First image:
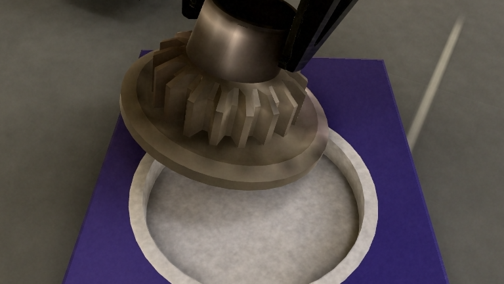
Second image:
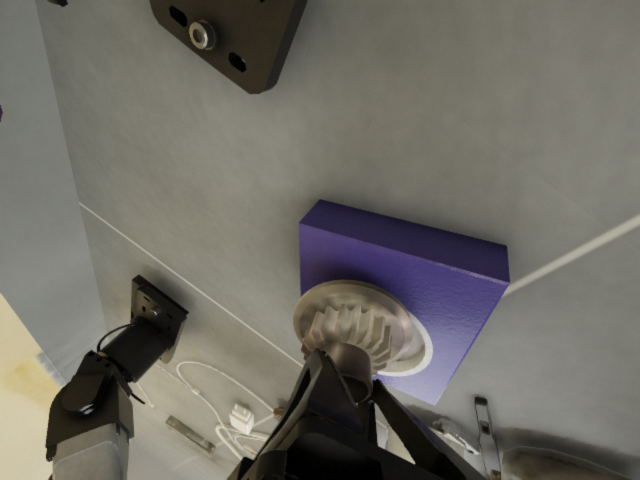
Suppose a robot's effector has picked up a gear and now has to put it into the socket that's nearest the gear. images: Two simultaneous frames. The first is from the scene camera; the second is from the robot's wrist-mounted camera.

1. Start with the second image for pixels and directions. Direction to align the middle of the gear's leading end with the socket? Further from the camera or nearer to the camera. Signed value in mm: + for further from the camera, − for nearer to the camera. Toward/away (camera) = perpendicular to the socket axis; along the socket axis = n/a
23
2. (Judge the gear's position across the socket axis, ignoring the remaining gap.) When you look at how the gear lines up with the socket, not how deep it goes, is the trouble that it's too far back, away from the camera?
No
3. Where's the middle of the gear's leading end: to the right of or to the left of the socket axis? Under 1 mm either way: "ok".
Left
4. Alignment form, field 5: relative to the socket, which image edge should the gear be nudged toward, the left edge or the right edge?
Right edge
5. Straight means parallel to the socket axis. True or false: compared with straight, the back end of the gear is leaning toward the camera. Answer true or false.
true
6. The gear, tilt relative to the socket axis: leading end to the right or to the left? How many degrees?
12° left
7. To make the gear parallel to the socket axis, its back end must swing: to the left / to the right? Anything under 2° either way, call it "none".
Left
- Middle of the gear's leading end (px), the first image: (225, 113)
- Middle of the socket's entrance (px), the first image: (254, 187)
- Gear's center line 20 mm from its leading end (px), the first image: (238, 70)
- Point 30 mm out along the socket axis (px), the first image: (257, 127)
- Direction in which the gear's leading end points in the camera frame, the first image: [-0.26, 0.74, 0.62]
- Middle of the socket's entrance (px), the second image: (369, 336)
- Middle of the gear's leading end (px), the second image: (351, 324)
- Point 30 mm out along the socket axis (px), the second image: (356, 372)
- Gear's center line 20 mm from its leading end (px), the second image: (348, 349)
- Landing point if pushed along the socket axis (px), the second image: (357, 310)
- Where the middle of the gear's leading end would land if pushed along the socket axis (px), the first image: (225, 138)
